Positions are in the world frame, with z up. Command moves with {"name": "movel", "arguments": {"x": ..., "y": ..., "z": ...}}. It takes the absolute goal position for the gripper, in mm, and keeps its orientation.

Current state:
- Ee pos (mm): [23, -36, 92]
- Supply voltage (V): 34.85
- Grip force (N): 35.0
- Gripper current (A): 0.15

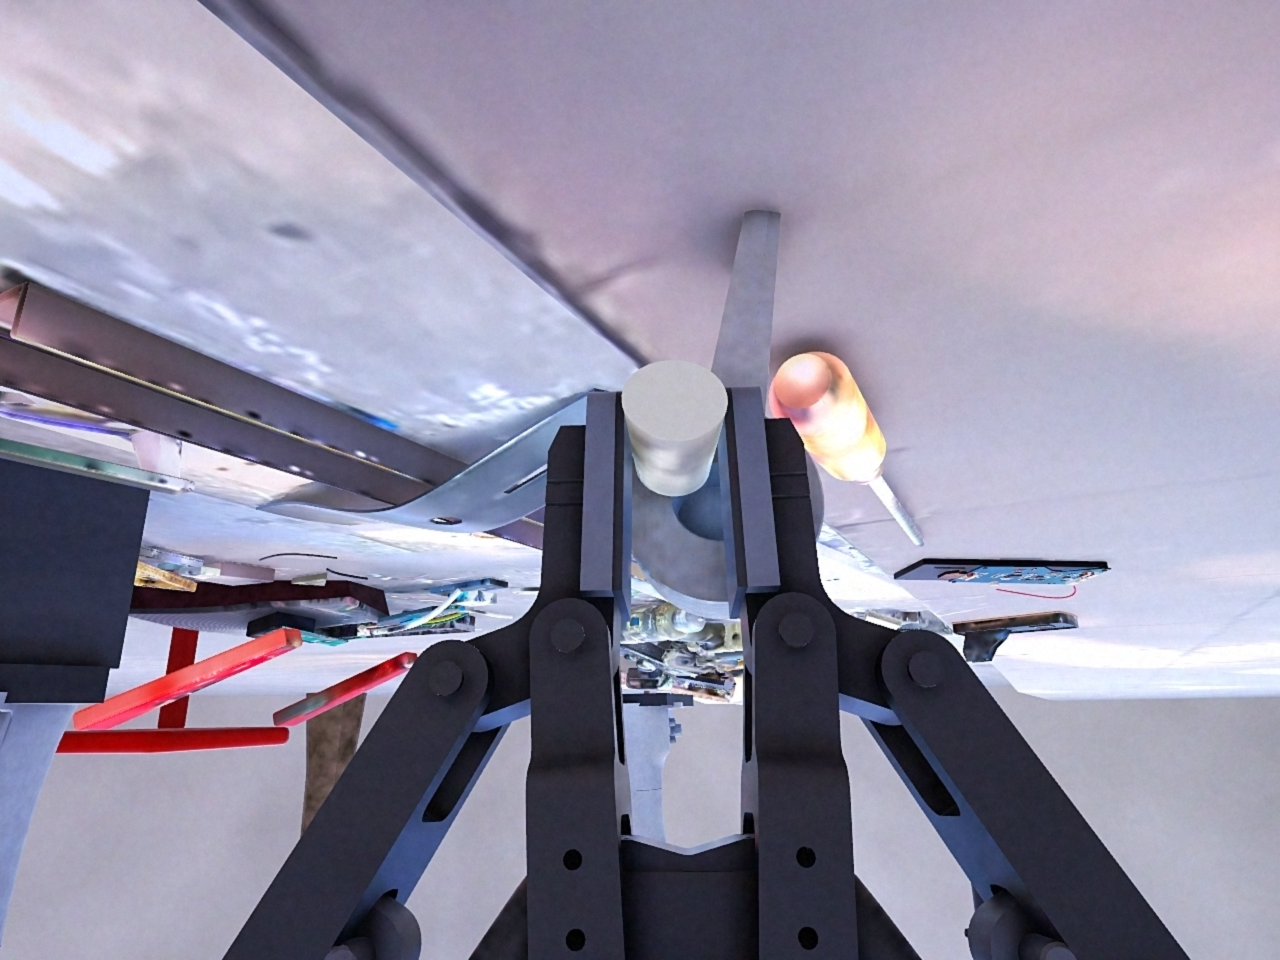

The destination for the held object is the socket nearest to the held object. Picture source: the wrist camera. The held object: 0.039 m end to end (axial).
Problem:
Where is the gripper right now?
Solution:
[23, -36, 92]
